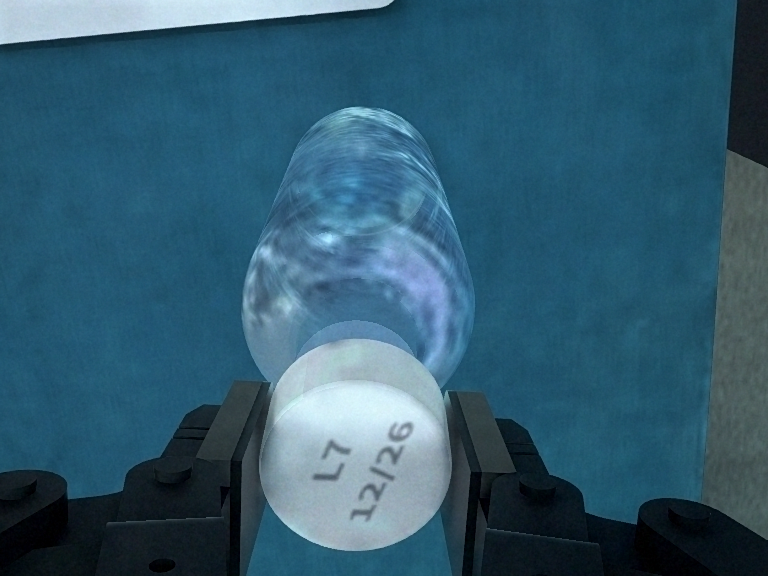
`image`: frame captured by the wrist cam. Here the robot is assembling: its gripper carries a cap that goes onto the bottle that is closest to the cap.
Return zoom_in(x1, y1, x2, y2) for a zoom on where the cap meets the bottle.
zoom_in(240, 236, 580, 576)
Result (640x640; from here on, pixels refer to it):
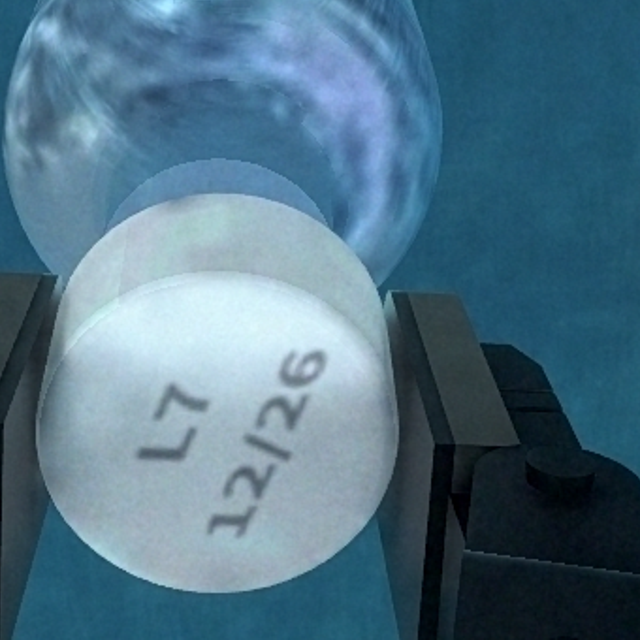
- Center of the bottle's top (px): (218, 269)
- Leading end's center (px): (221, 346)
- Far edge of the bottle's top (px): (217, 375)
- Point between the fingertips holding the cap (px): (218, 401)
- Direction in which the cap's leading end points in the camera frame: [-0.02, -0.32, 0.95]
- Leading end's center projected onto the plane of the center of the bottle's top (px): (222, 253)
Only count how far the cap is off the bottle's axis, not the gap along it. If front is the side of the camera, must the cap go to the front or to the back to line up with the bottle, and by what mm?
To the back, 2 mm.
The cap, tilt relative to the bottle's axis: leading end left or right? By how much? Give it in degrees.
0°
